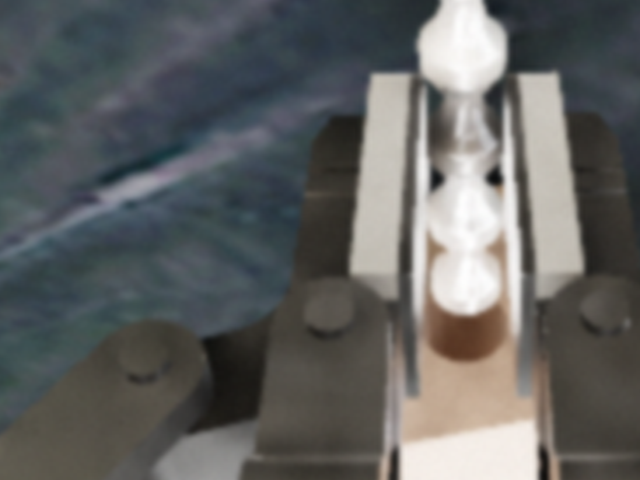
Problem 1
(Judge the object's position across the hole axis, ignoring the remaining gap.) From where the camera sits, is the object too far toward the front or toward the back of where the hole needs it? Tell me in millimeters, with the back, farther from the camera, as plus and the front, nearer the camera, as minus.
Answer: +6.7 mm
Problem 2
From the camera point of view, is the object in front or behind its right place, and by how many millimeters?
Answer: Behind, 6.7 mm
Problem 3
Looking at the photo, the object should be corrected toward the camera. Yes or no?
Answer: Yes
